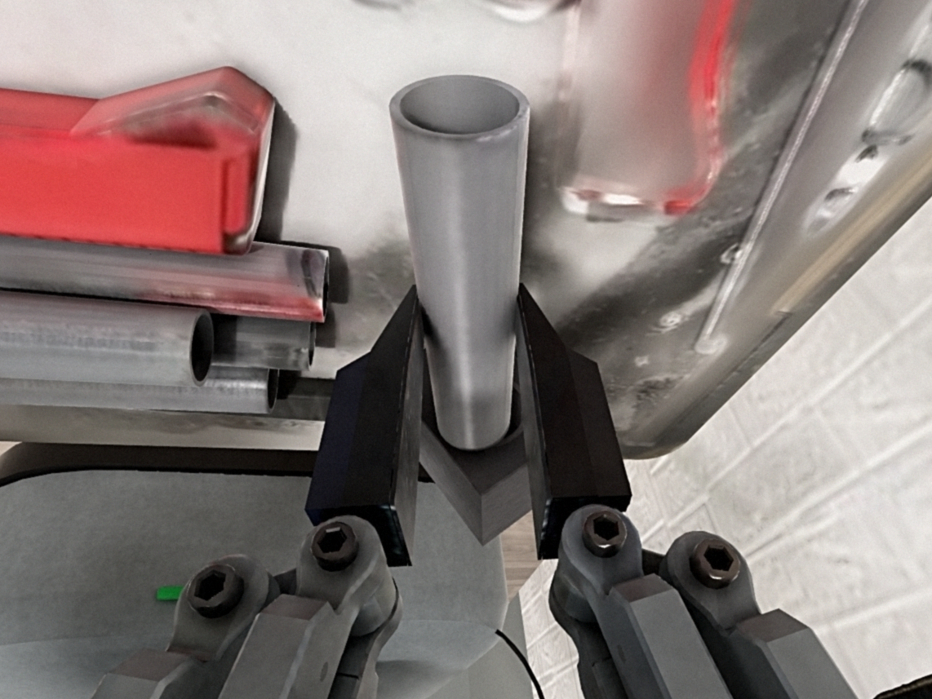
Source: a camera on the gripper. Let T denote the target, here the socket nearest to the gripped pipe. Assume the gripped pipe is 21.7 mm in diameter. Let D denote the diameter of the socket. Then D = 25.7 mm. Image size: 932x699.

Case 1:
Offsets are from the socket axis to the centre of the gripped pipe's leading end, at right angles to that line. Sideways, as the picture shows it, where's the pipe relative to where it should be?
Too far left
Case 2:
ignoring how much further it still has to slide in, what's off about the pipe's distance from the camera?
it's too close
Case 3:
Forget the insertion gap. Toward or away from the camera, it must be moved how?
Away from the camera
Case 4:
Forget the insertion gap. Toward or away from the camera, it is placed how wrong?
Too much toward the camera
